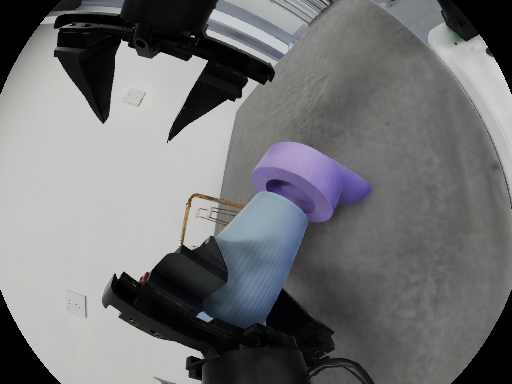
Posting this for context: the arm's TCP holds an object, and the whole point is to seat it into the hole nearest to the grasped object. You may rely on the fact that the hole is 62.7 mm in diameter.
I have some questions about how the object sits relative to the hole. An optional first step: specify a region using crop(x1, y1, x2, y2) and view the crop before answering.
crop(100, 90, 350, 340)
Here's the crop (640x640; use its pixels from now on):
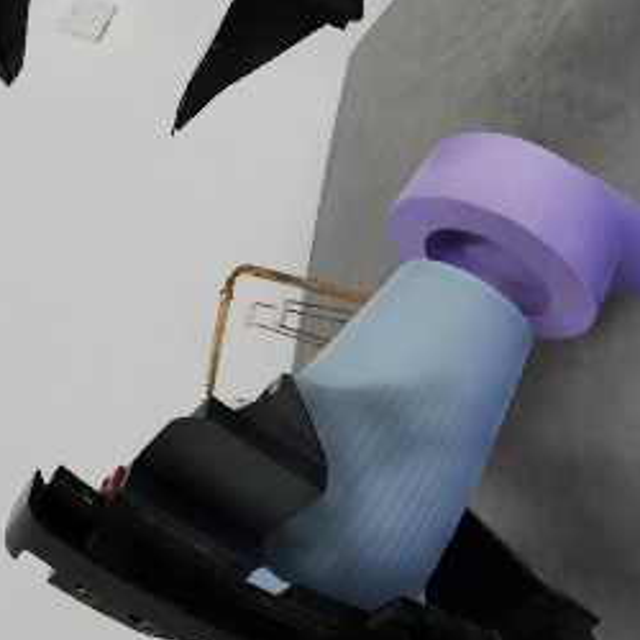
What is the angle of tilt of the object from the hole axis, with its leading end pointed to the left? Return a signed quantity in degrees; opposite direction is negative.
-1
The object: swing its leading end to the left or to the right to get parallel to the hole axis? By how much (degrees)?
left, 1 degree
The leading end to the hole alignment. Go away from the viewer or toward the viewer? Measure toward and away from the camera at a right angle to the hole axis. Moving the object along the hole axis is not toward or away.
away
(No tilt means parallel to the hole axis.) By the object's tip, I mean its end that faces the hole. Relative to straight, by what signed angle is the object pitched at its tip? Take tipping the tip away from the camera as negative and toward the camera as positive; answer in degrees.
-2°
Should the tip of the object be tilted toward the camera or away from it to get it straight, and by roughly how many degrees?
Toward the camera, 2°
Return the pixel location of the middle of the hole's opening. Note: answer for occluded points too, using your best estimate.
(486, 276)
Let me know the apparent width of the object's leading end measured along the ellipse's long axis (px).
150 px
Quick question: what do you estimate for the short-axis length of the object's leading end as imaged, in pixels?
59 px
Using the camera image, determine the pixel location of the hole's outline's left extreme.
(424, 241)
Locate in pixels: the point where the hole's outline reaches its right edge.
(547, 311)
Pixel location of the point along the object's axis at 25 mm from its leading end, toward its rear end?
(431, 361)
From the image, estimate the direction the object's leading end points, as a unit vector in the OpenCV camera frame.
[0.53, -0.75, 0.39]
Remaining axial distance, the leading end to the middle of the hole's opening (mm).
25.2 mm
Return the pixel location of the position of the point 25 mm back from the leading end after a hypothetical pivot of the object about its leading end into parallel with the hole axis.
(432, 363)
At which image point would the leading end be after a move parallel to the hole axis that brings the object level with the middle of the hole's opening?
(494, 256)
